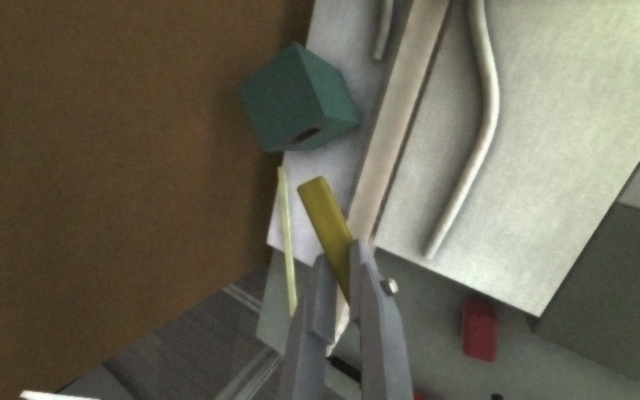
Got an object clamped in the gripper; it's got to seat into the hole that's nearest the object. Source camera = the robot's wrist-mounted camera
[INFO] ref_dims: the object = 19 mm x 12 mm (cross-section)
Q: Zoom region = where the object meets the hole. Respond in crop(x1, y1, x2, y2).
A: crop(190, 110, 380, 300)
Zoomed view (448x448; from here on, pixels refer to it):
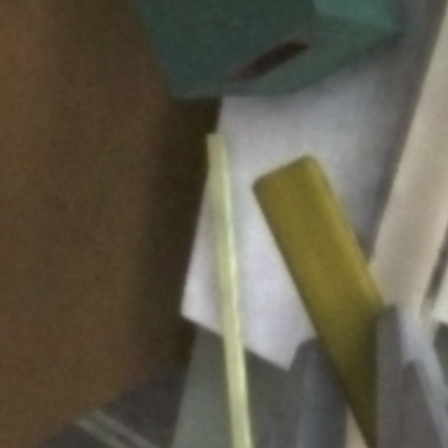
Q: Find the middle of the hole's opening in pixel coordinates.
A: (268, 62)
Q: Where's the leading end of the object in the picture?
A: (283, 168)
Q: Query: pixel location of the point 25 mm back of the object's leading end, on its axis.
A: (321, 253)
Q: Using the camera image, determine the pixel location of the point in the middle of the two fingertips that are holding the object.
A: (361, 337)
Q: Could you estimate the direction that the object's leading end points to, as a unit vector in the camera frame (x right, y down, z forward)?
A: [-0.41, -0.91, 0.07]
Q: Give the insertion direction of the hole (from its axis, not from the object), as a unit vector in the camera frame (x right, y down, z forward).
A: [-0.38, -0.93, 0.00]
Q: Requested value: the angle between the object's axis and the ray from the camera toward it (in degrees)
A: 81.2
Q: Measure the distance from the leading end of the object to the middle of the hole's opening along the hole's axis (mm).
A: 30
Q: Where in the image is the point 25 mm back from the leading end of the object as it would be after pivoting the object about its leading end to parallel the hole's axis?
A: (318, 254)
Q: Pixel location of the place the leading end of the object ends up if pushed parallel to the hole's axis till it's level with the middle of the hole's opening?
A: (240, 63)
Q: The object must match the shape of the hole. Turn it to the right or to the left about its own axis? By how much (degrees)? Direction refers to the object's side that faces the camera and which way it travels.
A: 20.4° left
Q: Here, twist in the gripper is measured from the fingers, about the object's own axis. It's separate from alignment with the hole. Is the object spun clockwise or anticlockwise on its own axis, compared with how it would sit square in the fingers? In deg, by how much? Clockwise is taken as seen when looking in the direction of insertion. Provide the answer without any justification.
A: 17.4° clockwise
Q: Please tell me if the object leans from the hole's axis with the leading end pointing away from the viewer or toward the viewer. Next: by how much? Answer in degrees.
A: 4.0° away
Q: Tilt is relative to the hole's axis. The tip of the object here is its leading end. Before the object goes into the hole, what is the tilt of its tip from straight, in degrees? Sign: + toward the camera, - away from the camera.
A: -4.0°
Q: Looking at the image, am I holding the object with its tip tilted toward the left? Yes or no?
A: Yes
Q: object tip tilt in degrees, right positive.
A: -2.2
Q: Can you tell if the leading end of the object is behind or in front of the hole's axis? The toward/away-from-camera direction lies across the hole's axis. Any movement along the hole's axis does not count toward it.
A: In front
